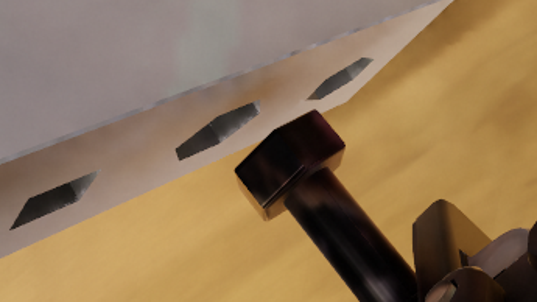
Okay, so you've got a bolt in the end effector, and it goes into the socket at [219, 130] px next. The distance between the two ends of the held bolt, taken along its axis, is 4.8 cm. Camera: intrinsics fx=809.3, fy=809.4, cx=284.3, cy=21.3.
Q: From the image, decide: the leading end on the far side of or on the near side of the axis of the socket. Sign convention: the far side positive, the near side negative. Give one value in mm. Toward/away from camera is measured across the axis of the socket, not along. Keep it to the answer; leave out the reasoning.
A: -11.2
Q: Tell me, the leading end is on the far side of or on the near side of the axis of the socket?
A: near side
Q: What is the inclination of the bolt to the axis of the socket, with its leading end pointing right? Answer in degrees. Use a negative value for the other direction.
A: -6.4
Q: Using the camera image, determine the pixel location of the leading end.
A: (272, 144)
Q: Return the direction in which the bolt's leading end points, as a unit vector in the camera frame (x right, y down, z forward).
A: [-0.62, -0.71, 0.35]
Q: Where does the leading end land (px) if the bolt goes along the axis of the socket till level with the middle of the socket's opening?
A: (245, 99)
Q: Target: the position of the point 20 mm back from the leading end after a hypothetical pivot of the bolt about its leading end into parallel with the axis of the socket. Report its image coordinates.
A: (328, 233)
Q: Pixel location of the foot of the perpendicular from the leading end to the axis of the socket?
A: (245, 173)
